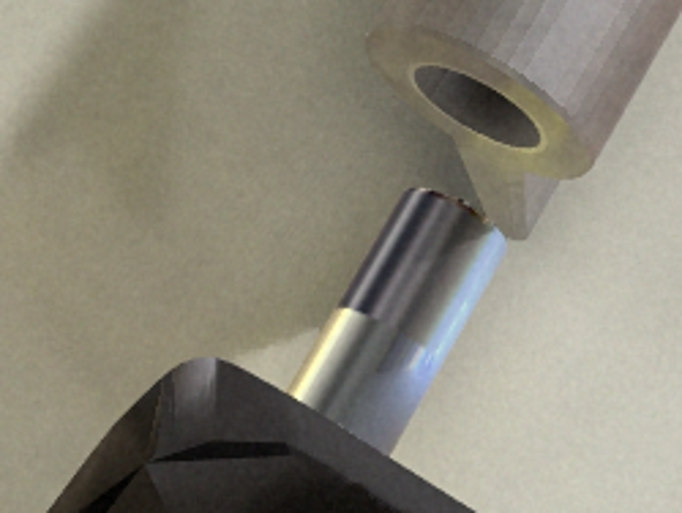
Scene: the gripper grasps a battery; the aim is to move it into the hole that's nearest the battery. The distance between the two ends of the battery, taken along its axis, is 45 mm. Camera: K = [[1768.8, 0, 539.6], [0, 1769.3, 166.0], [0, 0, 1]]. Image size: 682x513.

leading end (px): (462, 205)
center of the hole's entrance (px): (475, 106)
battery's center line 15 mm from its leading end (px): (372, 360)
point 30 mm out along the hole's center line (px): (278, 433)
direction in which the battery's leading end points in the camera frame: [0.47, -0.83, 0.31]
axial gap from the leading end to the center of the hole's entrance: 5.4 mm
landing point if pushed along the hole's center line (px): (493, 152)
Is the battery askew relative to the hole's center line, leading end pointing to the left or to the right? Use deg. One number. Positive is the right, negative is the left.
-1
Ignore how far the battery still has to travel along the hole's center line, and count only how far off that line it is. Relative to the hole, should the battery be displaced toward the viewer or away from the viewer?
Toward the viewer
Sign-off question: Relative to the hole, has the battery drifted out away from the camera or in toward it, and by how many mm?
Out away from the camera, 8.2 mm
